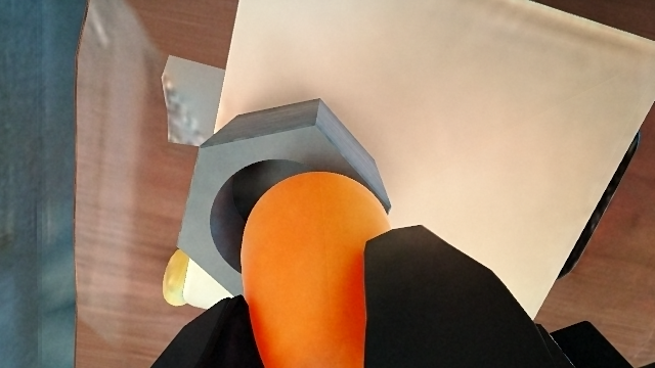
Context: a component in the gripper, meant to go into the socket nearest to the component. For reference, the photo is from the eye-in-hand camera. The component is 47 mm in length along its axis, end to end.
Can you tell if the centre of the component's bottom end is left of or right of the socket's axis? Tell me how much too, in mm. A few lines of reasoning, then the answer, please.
Leading end at [318, 237], socket at [281, 227]
Gap along the axis ≈ 5.6 mm
Pushed straight in, it lands at [319, 227]
Its miss has a component of 37.5 px right
Scale that way ≈ 3.79 px/mm
Offset = 37.5 / 3.79 = 9.9 mm
Final answer: 9.9 mm right

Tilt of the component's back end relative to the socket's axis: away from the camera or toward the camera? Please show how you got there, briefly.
If it were straight, the component would be seen about 27° from end-on
It's seen about 32° from end-on
Its back end leans 32 - 27 = 5° away from the camera, so its leading end points toward the camera
Final answer: away

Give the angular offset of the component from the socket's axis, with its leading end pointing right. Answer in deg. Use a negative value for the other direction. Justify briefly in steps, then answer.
Leading end at [318, 237]
30 mm back along its center line: [327, 325]
If it were straight, that would be at [314, 314]
The difference has a component of 14.9 px right
At about 5.48 px/mm, that's 14.9 / 5.48 = 2.7 mm
Its back end leans asin(2.7 / 30) = 5° that way, so its leading end points left
Final answer: -5

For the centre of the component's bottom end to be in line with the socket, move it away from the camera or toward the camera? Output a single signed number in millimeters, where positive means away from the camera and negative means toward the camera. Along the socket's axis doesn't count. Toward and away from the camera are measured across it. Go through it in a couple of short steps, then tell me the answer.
Leading end at [318, 237], socket at [281, 227]
Gap along the axis ≈ 5.6 mm
Pushed straight in, it lands at [319, 227]
Its miss has a component of 5.9 px toward the camera
Scale that way ≈ 3.42 px/mm
Offset = 5.9 / 3.42 = 1.7 mm
Final answer: 1.7

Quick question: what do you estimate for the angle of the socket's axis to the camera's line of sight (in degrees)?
27

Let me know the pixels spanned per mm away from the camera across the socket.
3.4
